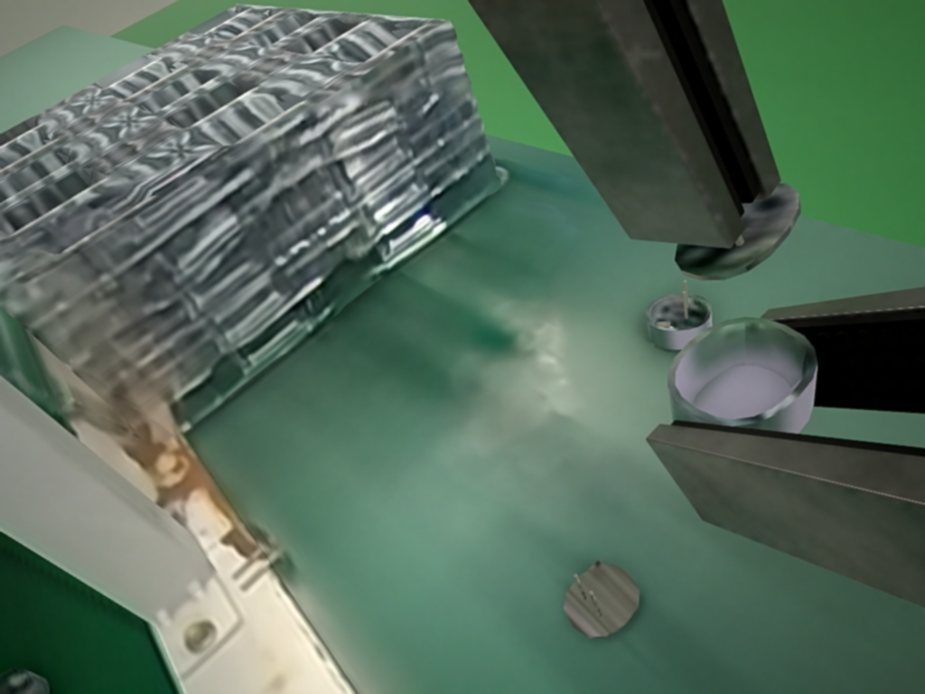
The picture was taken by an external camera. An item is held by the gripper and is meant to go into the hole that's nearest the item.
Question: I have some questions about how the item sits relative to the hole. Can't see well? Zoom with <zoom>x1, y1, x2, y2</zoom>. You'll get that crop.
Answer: <zoom>545, 90, 925, 470</zoom>
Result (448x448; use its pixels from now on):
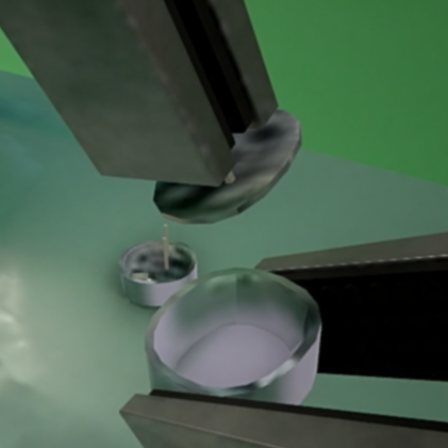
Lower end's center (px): (226, 167)
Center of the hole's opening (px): (230, 328)
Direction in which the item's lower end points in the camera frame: [0.58, 0.63, 0.52]
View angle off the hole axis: 41°

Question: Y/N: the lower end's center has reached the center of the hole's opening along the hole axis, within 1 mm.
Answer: No

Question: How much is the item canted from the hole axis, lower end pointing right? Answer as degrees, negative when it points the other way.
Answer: 19

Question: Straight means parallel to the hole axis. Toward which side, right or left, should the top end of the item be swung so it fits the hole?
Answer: right

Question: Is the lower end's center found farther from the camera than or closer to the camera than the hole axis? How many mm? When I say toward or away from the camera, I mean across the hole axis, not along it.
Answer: Farther, 16.3 mm

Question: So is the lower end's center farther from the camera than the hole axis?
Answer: Yes
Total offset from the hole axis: 16.3 mm
